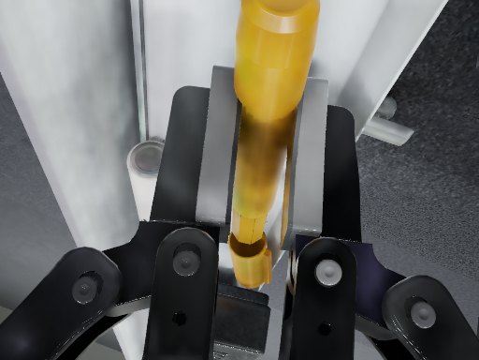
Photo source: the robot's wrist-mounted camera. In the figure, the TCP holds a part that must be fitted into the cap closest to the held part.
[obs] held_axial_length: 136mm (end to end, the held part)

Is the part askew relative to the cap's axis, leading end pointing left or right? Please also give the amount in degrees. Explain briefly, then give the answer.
Leading end at x=248, y=228
50 mm back along its center line: x=254, y=182
If it were straight, that would be at x=243, y=164
The difference has a component of 9.9 px right
At about 3.02 px/mm, that's 9.9 / 3.02 = 3.3 mm
Its back end leans asin(3.3 / 50) = 4° that way, so its leading end points left
Final answer: 4 degrees left
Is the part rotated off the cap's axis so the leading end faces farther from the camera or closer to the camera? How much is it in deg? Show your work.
Leading end at x=248, y=228
50 mm back along its center line: x=254, y=182
If it were straight, that would be at x=243, y=164
The difference has a component of 17.8 px closer to the camera
At about 2.59 px/mm, that's 17.8 / 2.59 = 6.9 mm
Its back end leans asin(6.9 / 50) = 8° that way, so its leading end points farther from the camera
Final answer: 8 degrees farther
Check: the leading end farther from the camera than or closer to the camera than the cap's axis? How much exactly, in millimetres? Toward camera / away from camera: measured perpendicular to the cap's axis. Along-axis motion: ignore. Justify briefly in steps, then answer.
Leading end at x=248, y=228, cap at x=247, y=240
Gap along the axis ≈ 2.7 mm
Pushed straight in, it lands at x=248, y=231
Its miss has a component of 9.2 px farther from the camera
Scale that way ≈ 2.18 px/mm
Offset = 9.2 / 2.18 = 4.2 mm
Final answer: 4.2 mm farther
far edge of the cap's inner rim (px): x=246, y=224
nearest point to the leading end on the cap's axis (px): x=247, y=237
